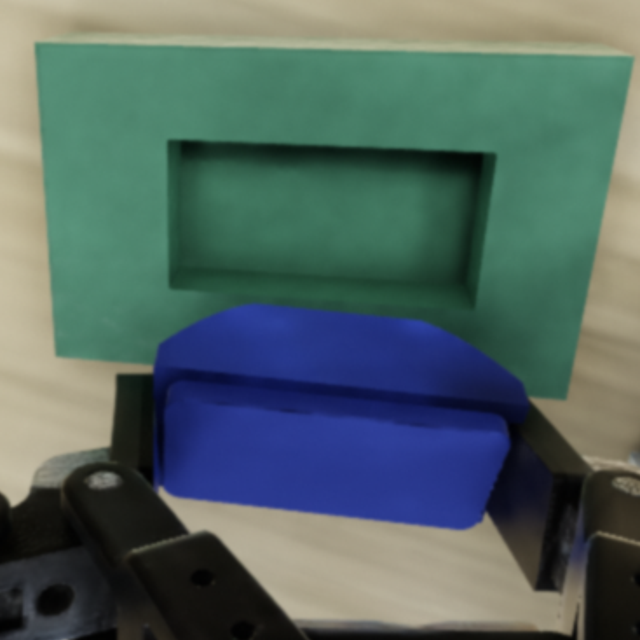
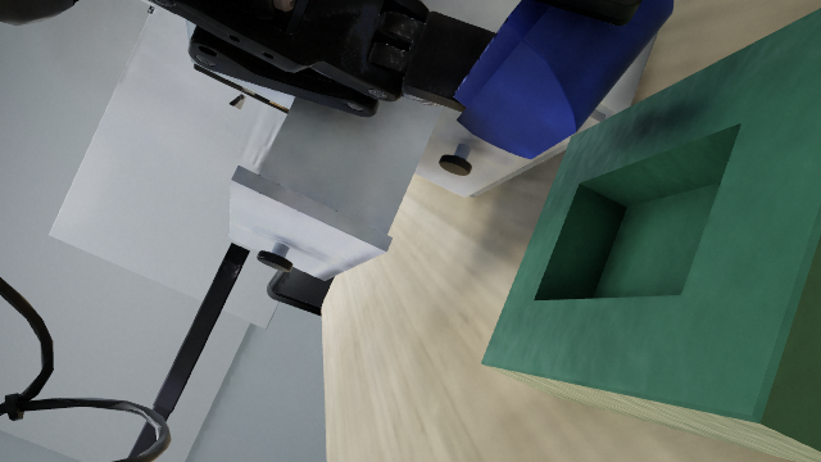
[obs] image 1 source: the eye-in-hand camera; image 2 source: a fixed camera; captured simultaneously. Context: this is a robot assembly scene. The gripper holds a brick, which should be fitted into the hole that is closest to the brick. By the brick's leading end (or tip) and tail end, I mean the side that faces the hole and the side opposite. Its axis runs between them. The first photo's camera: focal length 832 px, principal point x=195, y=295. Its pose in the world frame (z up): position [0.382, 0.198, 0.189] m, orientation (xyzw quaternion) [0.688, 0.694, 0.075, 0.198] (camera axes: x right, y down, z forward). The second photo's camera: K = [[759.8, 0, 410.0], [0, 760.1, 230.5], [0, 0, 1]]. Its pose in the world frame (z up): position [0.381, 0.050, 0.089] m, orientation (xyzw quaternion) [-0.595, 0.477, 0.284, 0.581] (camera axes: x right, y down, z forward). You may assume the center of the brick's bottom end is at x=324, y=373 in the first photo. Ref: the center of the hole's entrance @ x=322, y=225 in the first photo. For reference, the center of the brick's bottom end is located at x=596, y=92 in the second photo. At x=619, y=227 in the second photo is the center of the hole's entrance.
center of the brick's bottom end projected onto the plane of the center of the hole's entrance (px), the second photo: x=653, y=122

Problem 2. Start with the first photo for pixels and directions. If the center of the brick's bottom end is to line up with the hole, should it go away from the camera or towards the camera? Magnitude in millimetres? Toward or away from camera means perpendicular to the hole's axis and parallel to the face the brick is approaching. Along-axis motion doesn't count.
26 mm towards

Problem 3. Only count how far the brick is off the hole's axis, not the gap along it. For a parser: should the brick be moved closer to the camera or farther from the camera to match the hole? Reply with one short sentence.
It should be moved closer to the camera.

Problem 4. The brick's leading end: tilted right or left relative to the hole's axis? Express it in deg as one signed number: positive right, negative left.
-4
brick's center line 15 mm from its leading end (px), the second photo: x=544, y=47
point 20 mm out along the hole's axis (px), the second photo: x=537, y=186
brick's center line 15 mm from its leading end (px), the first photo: x=326, y=429

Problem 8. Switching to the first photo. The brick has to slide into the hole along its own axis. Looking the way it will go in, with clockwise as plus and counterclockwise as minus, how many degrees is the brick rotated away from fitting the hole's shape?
+5°

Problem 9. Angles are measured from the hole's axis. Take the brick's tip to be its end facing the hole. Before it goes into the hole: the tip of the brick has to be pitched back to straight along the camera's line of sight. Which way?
Away from the lens

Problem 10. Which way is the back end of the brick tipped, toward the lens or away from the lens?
Away from the lens
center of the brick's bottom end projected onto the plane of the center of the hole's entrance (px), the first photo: x=326, y=341
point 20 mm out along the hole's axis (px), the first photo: x=318, y=258
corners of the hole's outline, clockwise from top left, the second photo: x=579, y=183, x=741, y=122, x=681, y=295, x=533, y=300

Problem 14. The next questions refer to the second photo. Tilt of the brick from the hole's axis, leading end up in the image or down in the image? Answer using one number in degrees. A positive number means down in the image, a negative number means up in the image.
13

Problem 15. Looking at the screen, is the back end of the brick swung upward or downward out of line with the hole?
upward
